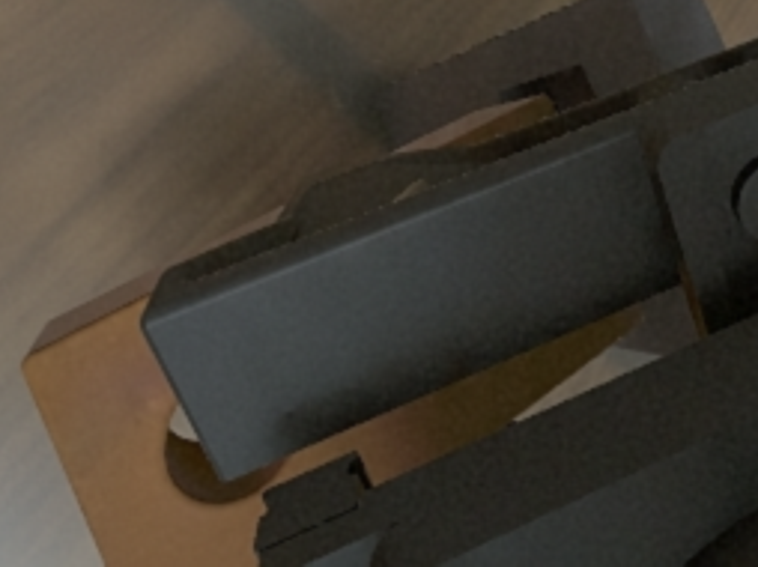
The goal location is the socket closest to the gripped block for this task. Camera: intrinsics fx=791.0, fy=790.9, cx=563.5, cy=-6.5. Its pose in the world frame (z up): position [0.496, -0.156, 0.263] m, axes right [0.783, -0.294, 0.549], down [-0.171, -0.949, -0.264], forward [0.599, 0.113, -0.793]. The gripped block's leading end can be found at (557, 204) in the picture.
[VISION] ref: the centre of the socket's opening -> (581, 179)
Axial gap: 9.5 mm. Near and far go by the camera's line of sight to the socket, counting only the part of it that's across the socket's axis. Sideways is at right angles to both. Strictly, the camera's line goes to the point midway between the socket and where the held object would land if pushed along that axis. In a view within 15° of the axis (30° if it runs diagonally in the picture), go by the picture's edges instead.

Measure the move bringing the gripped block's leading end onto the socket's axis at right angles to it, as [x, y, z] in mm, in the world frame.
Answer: [-0.3, 1.6, -0.4]
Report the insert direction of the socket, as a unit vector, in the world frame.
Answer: [0.99, 0.17, 0.00]
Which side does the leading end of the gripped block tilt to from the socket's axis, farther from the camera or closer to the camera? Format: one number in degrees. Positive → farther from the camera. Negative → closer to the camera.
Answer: -6
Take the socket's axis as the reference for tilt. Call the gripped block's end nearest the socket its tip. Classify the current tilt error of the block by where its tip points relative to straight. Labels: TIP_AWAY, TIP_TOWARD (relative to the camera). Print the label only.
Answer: TIP_TOWARD
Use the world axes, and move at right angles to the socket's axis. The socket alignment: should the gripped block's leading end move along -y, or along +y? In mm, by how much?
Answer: +y, 1.6 mm
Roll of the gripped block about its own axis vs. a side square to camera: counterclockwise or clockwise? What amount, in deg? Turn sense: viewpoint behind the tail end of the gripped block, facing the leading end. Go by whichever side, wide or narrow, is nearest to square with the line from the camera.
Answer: clockwise, 14°
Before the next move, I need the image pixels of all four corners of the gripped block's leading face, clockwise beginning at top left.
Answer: (481, 108), (549, 91), (648, 319), (564, 299)
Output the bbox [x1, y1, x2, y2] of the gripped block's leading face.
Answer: [481, 91, 648, 319]
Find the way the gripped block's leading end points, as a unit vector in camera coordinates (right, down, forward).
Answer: [0.79, -0.34, 0.52]
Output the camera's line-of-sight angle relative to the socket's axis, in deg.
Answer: 58°
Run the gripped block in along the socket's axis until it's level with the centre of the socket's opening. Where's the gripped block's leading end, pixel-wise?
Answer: (585, 185)
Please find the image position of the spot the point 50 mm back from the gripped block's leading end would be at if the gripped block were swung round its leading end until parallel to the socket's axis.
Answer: (375, 326)
